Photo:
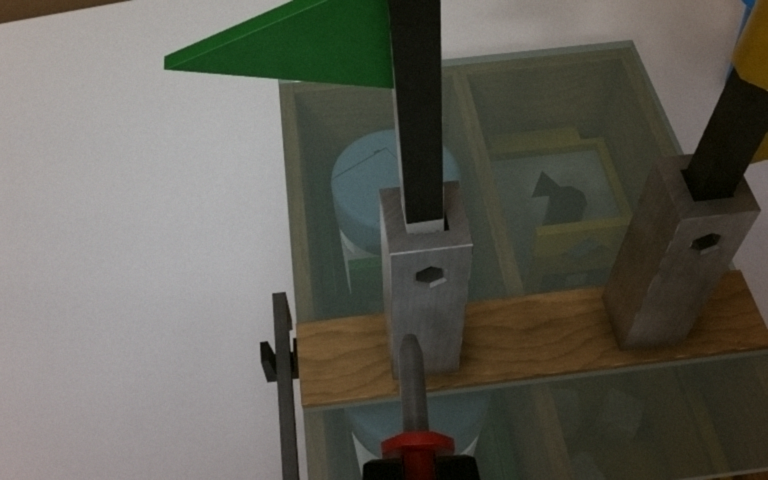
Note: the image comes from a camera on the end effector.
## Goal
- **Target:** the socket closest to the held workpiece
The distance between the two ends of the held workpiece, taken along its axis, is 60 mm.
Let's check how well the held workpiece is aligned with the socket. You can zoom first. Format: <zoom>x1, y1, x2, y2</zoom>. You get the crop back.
<zoom>310, 210, 560, 460</zoom>
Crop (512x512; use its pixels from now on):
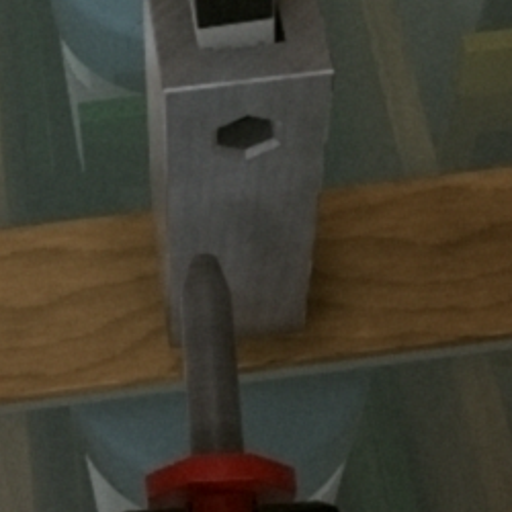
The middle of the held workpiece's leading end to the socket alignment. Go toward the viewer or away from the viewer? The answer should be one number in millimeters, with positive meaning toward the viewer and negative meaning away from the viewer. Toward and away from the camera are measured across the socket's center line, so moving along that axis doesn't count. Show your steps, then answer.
Leading end at [203, 258], socket at [246, 137]
Gap along the axis ≈ 12.9 mm
Pushed straight in, it lands at [188, 165]
Its miss has a component of 17.8 px away from the viewer
Scale that way ≈ 4.32 px/mm
Offset = 17.8 / 4.32 = 4.1 mm
Final answer: 4.1
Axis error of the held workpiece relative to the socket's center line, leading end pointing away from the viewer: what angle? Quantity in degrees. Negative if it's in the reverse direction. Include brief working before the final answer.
Leading end at [203, 258]
30 mm back along its center line: [221, 507]
If it were straight, that would be at [243, 503]
The difference has a component of 0.7 px away from the viewer
At about 3.26 px/mm, that's 0.7 / 3.26 = 0.2 mm
Its back end leans asin(0.2 / 30) = 0° that way
Final answer: 0
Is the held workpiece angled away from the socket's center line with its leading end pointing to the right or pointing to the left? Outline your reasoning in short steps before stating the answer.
Leading end at [203, 258]
30 mm back along its center line: [221, 507]
If it were straight, that would be at [243, 503]
The difference has a component of 22.9 px to the left
At about 9.3 px/mm, that's 22.9 / 9.3 = 2.5 mm
Its back end leans asin(2.5 / 30) = 5° that way, so its leading end points to the right
Final answer: Right
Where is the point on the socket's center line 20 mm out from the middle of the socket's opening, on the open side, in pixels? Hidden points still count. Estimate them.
[274, 285]
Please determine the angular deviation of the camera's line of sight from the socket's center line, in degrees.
58°
